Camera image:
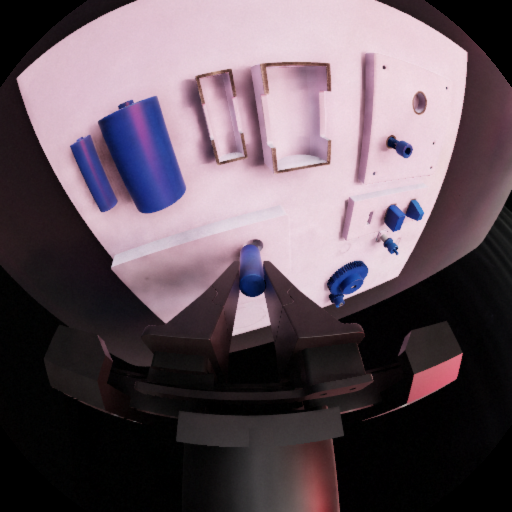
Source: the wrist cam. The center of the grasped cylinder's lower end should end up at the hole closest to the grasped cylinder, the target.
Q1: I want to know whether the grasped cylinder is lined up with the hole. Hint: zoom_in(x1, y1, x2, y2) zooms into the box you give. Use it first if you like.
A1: zoom_in(210, 230, 310, 330)
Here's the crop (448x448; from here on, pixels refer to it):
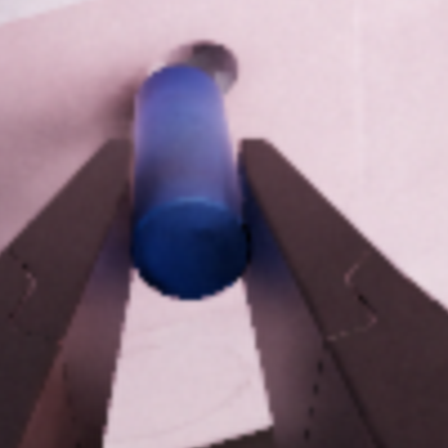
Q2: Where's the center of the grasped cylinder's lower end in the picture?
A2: (179,105)
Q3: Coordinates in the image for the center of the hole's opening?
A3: (193,77)
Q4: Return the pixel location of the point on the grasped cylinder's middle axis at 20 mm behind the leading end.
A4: (183,154)
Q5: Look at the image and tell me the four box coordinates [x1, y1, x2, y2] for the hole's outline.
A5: [148, 42, 238, 111]
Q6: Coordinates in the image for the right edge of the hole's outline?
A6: (238,62)
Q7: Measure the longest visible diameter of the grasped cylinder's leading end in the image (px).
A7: 89
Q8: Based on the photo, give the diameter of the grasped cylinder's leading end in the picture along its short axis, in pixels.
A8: 82
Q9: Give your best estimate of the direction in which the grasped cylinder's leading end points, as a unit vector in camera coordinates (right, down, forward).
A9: [-0.06, -0.39, 0.92]
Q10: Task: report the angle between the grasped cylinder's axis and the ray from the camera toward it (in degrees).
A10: 23
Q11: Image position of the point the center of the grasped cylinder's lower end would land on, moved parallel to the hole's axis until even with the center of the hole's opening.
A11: (171,82)
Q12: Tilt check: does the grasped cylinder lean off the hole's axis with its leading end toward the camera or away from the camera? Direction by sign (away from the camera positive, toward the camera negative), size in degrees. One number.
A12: +25
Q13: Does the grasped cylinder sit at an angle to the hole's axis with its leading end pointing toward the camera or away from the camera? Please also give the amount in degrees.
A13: 25° away
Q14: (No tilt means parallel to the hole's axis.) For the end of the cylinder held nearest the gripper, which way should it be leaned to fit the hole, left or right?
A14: right
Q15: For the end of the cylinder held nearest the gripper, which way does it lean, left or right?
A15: left
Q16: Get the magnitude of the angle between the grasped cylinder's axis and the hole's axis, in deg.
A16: 26
